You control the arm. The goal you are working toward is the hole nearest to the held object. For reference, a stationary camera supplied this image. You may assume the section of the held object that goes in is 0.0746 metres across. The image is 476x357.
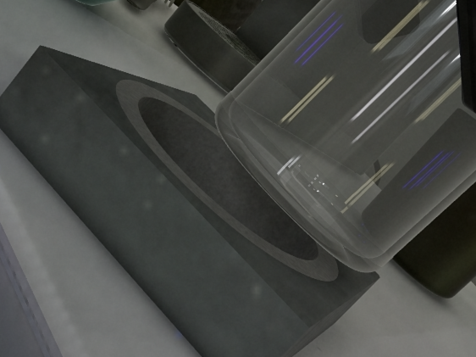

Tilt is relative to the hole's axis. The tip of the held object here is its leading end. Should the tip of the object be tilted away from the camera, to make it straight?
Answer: Yes
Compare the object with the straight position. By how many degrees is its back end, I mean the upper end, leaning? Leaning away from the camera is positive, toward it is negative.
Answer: +4°
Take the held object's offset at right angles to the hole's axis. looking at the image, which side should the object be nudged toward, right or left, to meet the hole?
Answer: left
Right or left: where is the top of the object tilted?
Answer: right
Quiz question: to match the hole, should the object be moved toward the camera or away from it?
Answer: Toward it
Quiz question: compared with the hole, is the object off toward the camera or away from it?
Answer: Away from it
